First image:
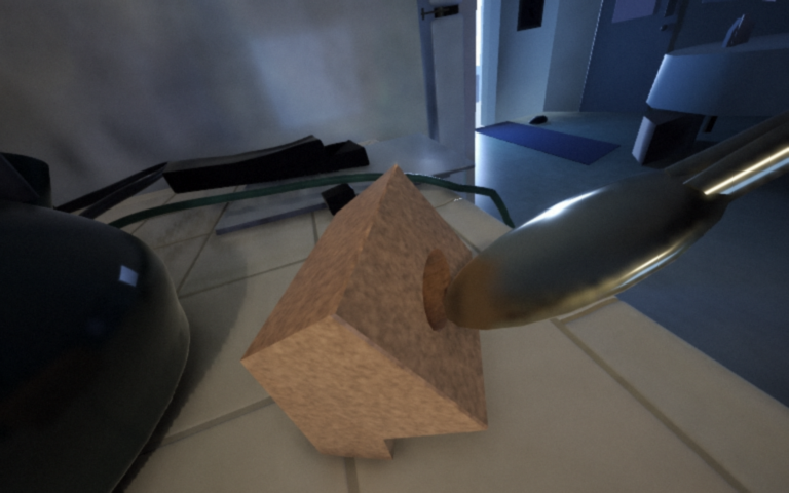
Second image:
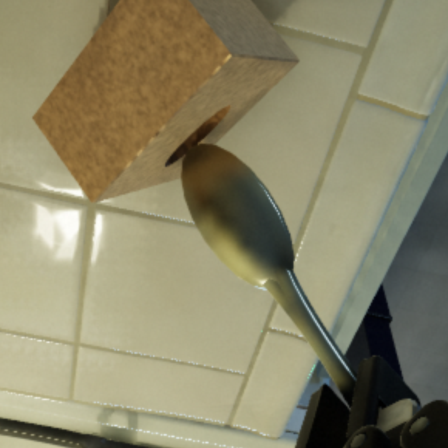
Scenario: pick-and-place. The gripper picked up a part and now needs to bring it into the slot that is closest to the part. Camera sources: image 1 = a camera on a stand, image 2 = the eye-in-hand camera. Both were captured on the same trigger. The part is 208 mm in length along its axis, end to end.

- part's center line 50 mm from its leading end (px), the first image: (648, 203)
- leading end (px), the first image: (443, 306)
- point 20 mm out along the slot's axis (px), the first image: (499, 256)
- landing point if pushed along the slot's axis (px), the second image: (188, 148)

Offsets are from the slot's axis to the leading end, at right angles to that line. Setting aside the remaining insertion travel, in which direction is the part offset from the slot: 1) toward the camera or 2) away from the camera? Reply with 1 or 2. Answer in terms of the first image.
1

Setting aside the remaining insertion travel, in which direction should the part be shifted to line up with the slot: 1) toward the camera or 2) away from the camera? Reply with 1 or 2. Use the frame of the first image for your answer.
2
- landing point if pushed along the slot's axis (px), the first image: (442, 306)

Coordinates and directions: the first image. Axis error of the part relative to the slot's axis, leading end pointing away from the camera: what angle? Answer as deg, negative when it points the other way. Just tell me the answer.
+4
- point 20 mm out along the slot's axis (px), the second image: (230, 181)
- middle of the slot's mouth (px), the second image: (196, 137)
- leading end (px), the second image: (189, 148)
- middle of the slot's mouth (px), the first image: (438, 283)
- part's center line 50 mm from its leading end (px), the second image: (266, 263)

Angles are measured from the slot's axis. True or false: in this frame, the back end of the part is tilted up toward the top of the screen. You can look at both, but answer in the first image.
True

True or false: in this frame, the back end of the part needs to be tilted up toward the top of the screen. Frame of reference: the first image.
False
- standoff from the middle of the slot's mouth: 0.1 mm
